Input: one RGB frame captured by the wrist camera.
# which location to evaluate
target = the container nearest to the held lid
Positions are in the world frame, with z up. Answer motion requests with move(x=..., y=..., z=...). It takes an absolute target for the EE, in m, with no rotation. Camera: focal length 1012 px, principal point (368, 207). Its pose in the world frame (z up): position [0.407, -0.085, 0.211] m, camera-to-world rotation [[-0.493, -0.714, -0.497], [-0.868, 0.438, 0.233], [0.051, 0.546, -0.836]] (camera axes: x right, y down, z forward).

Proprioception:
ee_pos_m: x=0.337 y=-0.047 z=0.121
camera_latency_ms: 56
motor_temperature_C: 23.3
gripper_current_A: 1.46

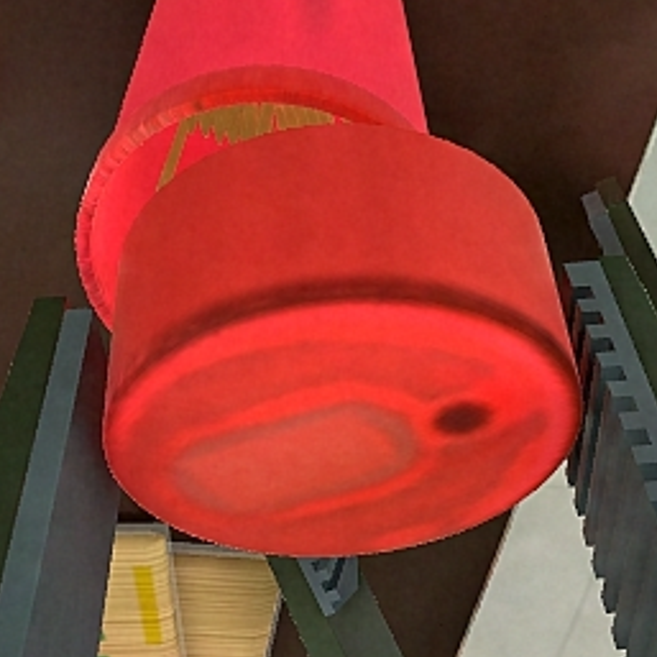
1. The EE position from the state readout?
x=0.337 y=-0.047 z=0.121
